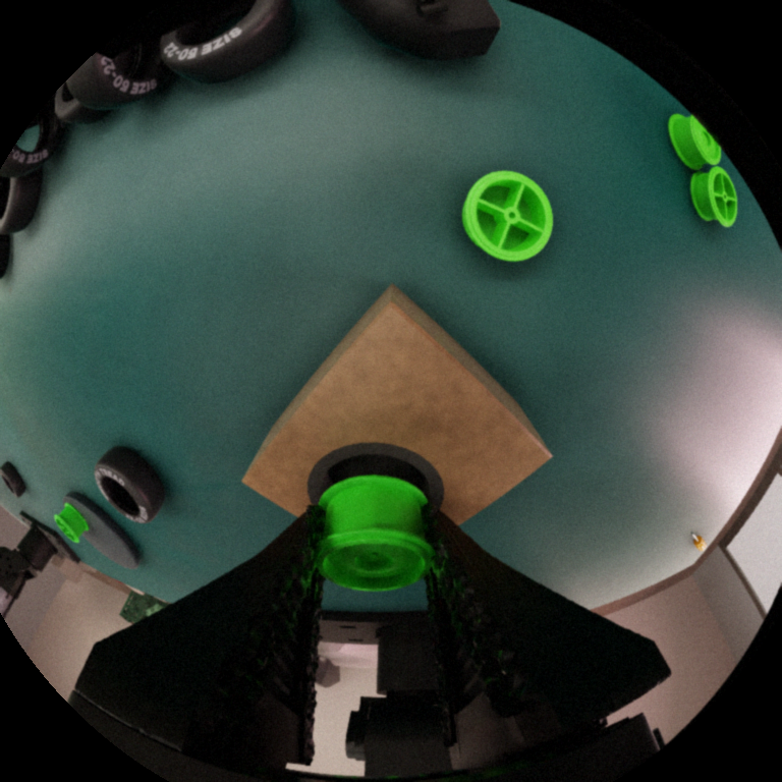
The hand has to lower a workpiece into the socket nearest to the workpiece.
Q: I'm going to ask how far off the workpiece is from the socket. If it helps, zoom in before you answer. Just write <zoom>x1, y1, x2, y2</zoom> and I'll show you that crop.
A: <zoom>300, 410, 530, 640</zoom>
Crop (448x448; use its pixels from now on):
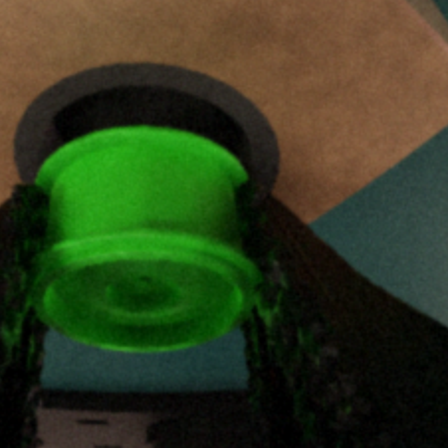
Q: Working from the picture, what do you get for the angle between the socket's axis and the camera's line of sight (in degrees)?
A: 46
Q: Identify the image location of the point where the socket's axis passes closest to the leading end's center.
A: (144, 189)
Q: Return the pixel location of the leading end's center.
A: (142, 192)
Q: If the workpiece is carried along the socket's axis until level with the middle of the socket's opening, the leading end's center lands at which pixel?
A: (143, 173)
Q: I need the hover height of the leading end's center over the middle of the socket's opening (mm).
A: 4.5
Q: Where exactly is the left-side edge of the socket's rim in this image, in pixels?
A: (37, 159)
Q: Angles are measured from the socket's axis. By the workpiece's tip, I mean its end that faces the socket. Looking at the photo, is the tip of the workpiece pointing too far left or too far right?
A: It's pointing too far left.
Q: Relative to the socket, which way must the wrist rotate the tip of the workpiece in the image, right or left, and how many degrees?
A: Right, 4 degrees
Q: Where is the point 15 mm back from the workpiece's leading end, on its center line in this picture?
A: (143, 270)
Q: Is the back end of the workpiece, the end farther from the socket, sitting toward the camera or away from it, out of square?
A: Away from it
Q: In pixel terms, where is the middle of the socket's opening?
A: (145, 169)
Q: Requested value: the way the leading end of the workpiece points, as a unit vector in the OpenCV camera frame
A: [-0.05, -0.49, 0.87]
